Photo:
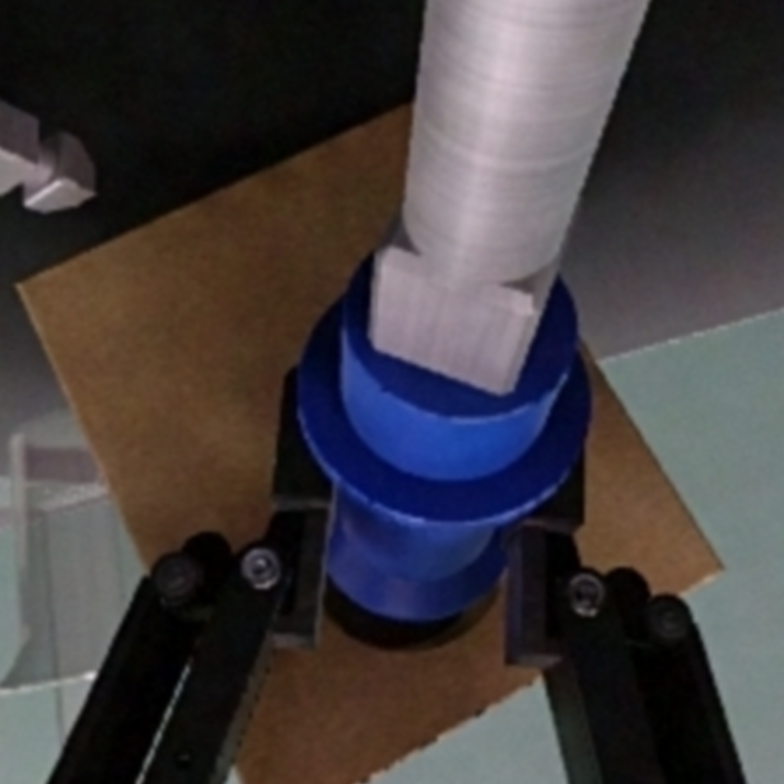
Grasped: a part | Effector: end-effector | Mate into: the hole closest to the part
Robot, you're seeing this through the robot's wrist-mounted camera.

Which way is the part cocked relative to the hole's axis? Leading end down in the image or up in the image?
Down
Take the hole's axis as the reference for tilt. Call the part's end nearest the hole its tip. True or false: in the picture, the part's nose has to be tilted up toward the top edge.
True
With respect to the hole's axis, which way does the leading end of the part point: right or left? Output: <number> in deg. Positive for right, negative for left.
-1.8
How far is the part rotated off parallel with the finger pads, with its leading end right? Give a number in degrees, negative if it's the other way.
-0.1
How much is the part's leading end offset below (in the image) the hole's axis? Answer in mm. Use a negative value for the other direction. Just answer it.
-2.6
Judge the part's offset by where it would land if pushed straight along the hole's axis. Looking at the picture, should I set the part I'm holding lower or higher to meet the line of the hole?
lower
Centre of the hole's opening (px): (404, 539)
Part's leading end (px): (413, 518)
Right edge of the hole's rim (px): (511, 539)
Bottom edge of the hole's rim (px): (405, 652)
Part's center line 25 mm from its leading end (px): (428, 454)
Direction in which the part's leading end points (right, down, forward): [-0.05, 0.51, 0.86]
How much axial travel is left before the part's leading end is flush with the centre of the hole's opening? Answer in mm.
Hard to tell from nearly end-on: about 3 to 20 mm. A look from the side would help.
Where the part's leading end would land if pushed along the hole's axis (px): (411, 524)
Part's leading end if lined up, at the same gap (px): (406, 535)
